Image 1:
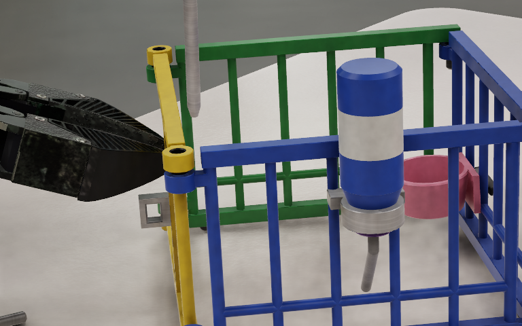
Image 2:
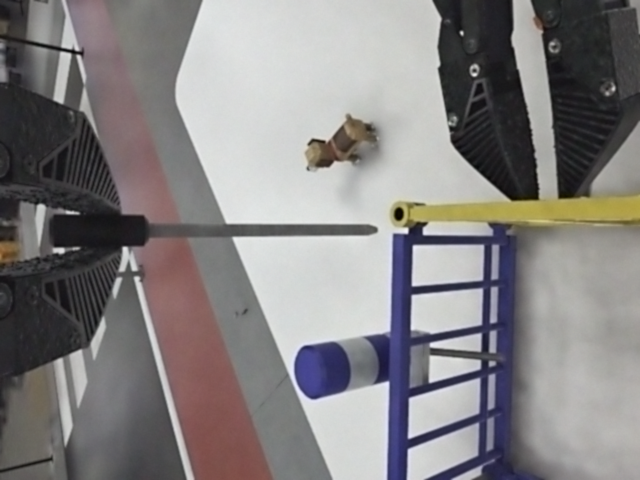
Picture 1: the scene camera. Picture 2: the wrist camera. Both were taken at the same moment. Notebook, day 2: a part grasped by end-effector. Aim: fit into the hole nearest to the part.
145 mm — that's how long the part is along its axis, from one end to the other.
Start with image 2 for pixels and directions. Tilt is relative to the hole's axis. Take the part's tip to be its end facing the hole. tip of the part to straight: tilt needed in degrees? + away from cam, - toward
+11°
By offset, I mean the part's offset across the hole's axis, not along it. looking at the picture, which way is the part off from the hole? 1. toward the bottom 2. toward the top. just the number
1
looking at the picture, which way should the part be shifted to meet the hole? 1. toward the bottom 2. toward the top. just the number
2
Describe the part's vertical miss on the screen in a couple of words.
Too far down
